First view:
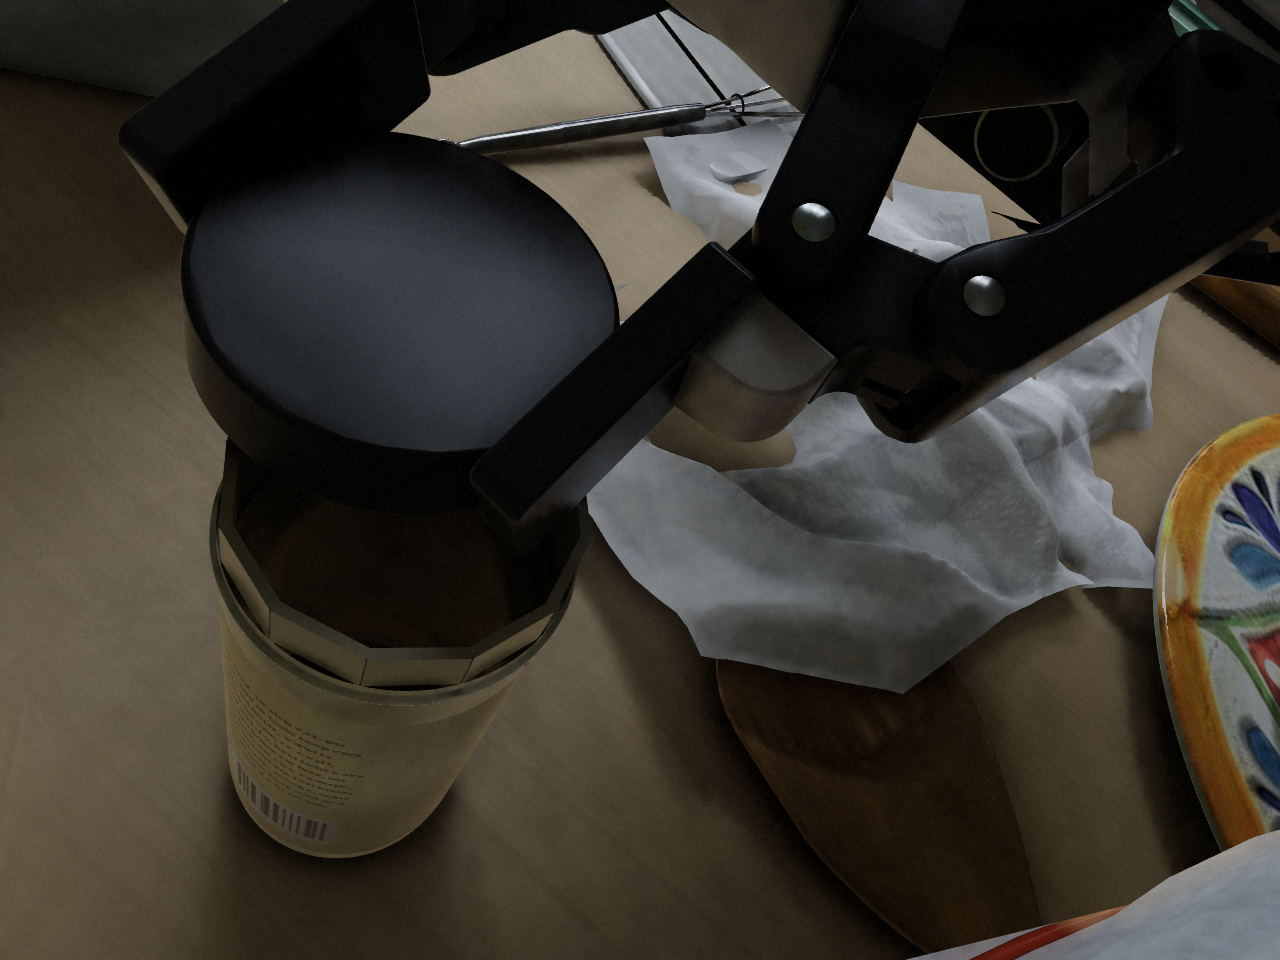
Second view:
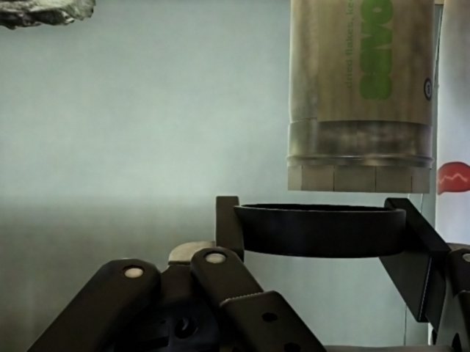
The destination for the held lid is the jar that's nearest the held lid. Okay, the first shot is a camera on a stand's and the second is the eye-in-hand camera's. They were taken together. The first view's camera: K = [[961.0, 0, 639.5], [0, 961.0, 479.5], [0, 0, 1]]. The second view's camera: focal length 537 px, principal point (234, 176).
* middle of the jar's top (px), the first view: (416, 490)
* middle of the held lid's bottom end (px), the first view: (404, 340)
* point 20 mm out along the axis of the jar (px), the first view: (443, 392)
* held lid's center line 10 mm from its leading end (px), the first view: (415, 287)
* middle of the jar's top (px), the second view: (357, 191)
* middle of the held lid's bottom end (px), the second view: (317, 207)
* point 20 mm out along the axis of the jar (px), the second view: (355, 254)
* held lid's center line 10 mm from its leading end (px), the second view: (316, 240)
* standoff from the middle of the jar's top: 4.8 mm
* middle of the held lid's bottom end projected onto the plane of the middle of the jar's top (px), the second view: (317, 191)
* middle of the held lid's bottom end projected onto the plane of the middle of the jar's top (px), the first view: (399, 364)
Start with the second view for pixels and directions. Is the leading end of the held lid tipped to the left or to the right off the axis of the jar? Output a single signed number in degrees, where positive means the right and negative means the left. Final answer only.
0
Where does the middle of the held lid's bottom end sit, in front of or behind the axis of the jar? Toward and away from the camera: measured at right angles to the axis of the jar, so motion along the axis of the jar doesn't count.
in front
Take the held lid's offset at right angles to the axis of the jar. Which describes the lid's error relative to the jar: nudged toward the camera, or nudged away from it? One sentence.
It's nudged toward the camera.
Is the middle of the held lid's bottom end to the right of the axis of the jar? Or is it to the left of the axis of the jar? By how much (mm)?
left, 12.0 mm
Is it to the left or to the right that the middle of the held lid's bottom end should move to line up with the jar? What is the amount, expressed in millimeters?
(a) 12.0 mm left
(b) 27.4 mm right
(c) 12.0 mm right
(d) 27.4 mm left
c
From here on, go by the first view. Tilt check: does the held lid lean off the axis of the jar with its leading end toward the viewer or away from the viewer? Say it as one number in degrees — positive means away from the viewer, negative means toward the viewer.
0
